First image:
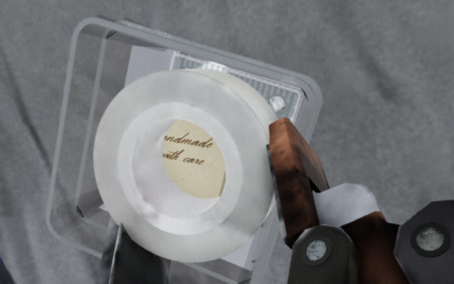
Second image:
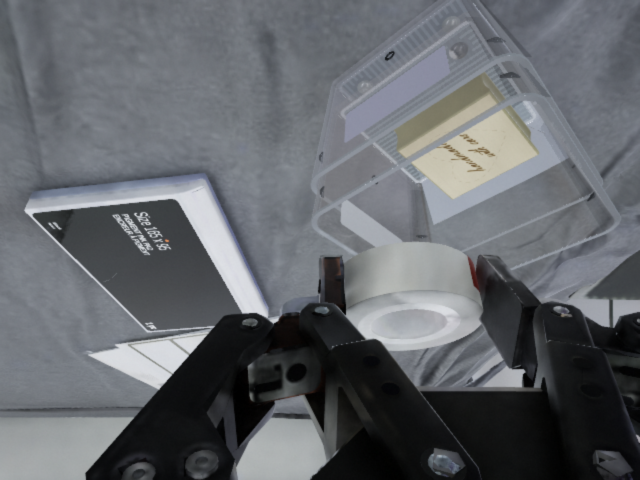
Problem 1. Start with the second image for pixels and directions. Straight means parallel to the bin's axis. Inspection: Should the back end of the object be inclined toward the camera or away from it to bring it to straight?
The back end should be inclined 1.9° toward the camera.

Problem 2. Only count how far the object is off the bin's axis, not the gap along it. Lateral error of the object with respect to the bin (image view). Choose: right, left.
Left

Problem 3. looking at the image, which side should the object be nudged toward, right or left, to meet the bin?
right

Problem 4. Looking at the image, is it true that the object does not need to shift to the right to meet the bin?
No

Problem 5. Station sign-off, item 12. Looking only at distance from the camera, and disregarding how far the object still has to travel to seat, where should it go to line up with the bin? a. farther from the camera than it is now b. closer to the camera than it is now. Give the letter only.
a
